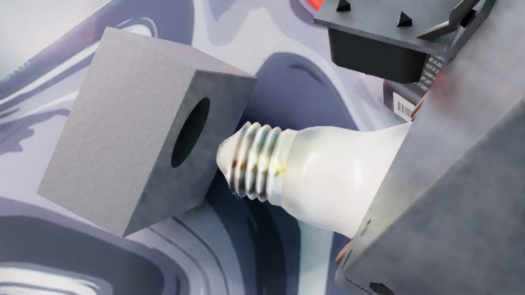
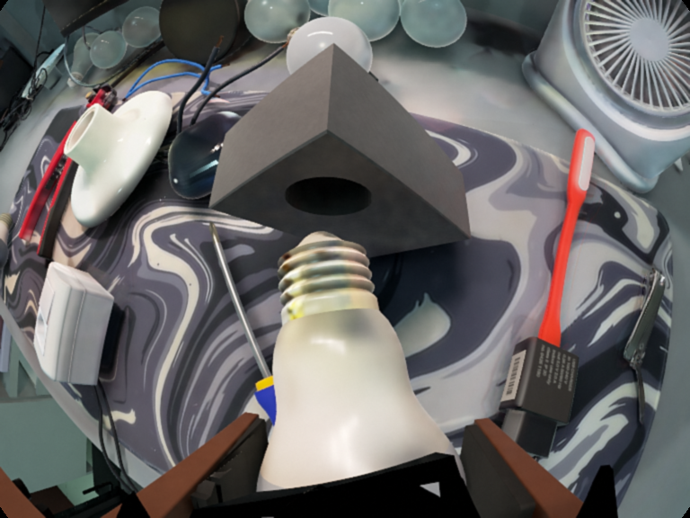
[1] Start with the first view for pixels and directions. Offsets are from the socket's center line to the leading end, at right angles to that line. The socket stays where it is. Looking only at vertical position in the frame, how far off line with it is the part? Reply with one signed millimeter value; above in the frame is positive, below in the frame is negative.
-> -1.9 mm
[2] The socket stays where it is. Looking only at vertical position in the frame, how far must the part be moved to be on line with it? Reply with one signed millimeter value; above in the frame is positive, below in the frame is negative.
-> +1.9 mm
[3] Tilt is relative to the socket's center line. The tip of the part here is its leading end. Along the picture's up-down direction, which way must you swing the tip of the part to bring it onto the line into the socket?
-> Upward
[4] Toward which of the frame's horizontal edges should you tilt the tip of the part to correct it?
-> Toward the top edge
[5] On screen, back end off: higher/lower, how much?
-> Higher, 13°
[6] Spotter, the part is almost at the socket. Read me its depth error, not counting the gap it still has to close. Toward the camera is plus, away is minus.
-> +1.2 mm
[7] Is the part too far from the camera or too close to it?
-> Too close to the camera, by 1.2 mm.
